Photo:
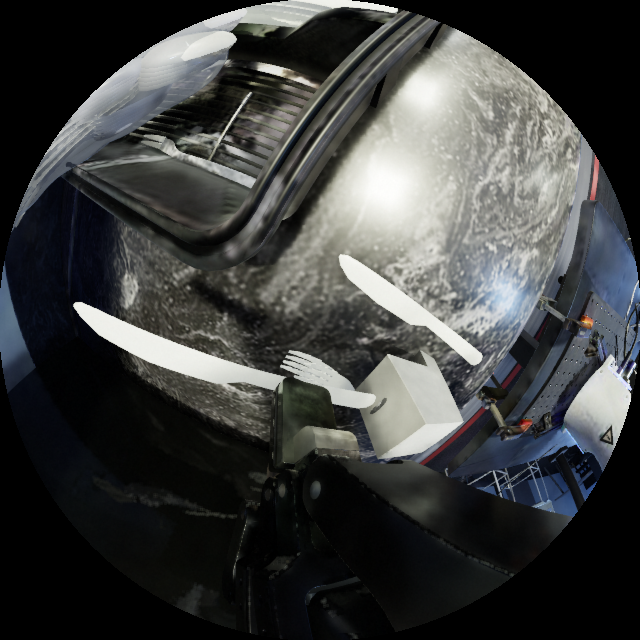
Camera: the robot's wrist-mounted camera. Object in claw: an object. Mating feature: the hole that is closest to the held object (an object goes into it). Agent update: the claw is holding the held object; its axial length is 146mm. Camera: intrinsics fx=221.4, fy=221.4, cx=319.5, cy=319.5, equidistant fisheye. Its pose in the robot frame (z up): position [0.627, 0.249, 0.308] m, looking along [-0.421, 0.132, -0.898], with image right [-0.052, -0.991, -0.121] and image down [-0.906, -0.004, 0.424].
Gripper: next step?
Shift the object 2 mm down in the image and 2 mm towards the camera. Then slide it straight in.
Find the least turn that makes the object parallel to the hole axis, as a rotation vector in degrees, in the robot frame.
[0, 0, 1]
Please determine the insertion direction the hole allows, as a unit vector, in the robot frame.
[-0.50, -0.79, -0.35]
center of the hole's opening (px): (378, 406)
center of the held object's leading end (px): (372, 402)
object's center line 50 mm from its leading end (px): (287, 387)
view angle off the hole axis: 45°
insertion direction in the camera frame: [0.85, 0.31, 0.43]
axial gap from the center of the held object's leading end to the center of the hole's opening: 3 mm
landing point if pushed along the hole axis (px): (376, 403)
